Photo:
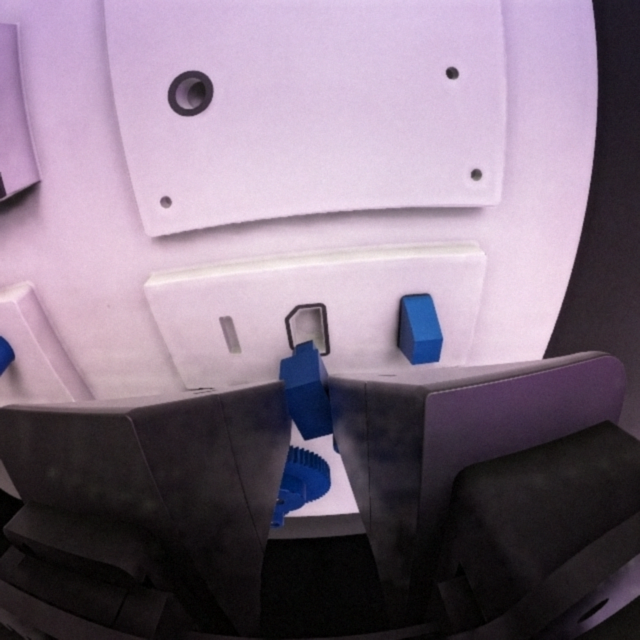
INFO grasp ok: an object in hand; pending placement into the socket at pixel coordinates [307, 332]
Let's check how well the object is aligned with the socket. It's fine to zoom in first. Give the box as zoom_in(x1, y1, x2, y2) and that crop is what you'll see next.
zoom_in(180, 270, 370, 460)
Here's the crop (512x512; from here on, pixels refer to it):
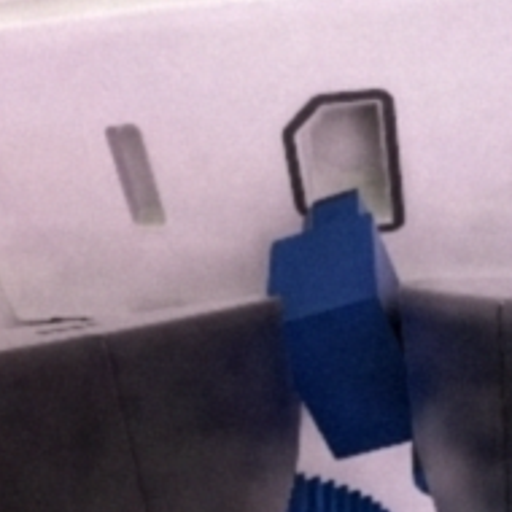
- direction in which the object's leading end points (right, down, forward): [-0.05, -0.45, 0.89]
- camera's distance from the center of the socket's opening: 11.3 cm
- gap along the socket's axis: 4.3 mm
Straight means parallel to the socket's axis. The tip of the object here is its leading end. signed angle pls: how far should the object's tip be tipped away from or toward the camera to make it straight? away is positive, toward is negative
-8°
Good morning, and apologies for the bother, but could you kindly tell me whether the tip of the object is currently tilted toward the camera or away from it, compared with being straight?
Away
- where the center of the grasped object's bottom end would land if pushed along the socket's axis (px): [349, 226]
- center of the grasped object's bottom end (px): [349, 248]
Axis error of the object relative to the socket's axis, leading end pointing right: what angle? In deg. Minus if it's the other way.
-1
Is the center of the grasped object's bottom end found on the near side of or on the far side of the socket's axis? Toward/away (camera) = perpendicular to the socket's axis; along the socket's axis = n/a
far side
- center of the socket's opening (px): [343, 167]
